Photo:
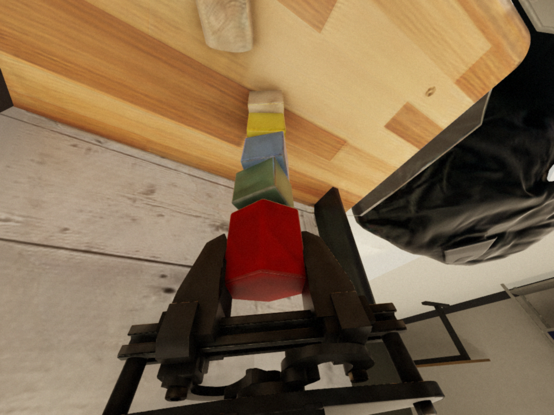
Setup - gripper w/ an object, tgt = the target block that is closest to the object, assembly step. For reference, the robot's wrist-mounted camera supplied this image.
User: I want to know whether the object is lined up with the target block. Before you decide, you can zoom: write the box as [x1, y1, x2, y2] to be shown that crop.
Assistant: [180, 160, 360, 340]
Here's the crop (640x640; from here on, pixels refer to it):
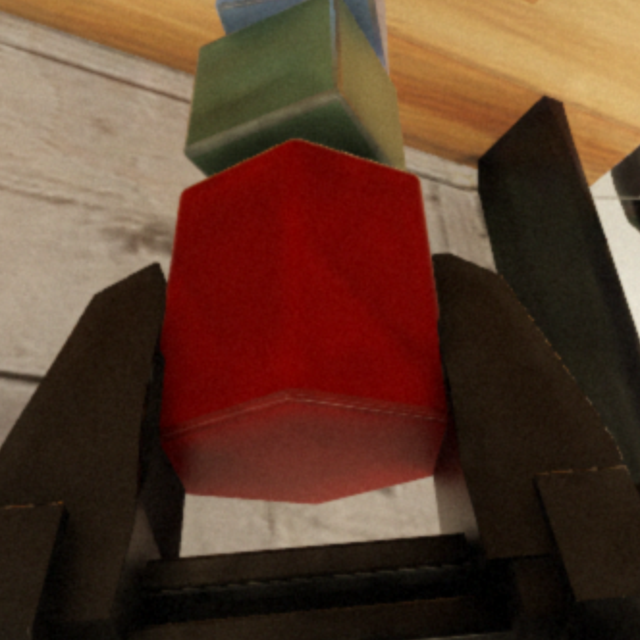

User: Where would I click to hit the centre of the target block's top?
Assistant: (301, 176)

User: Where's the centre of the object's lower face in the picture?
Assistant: (305, 220)

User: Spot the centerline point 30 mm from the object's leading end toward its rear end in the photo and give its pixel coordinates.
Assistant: (312, 392)

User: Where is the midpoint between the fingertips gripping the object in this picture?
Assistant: (302, 310)

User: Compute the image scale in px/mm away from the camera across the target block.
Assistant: 3.8

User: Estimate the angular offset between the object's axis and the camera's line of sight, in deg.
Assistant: 53.8 deg

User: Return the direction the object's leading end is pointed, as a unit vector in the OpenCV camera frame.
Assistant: [-0.07, -0.76, 0.65]

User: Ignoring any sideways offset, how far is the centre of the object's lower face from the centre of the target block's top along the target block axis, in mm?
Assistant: 7.5 mm

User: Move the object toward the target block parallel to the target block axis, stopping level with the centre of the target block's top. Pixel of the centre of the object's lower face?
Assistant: (304, 187)

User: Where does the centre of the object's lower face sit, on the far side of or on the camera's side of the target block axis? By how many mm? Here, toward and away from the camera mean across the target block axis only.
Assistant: far side, 2.8 mm

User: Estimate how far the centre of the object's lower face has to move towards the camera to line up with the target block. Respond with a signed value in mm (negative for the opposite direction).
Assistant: +2.8

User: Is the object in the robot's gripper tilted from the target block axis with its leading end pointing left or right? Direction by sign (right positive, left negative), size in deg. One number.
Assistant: -0.4

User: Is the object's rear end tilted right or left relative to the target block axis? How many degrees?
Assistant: right, 0.4 deg
